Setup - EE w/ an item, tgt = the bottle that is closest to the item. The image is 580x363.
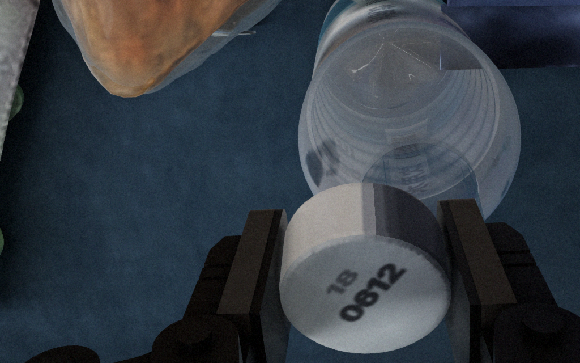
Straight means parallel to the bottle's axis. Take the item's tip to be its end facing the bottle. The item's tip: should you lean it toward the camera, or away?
away
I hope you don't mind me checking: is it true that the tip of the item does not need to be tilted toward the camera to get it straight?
Yes
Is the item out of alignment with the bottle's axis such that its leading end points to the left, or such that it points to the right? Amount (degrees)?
1° right
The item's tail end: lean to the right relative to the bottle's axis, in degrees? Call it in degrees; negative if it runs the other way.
-1
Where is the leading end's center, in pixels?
(362, 241)
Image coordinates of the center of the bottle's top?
(424, 226)
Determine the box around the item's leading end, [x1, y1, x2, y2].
[285, 178, 441, 295]
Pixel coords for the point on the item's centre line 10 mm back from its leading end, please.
(363, 277)
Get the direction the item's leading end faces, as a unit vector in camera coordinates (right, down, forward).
[0.07, -0.60, 0.80]
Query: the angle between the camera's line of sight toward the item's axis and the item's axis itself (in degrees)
42
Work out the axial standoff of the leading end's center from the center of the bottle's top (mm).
5.8
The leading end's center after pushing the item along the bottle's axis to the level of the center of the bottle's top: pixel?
(361, 226)
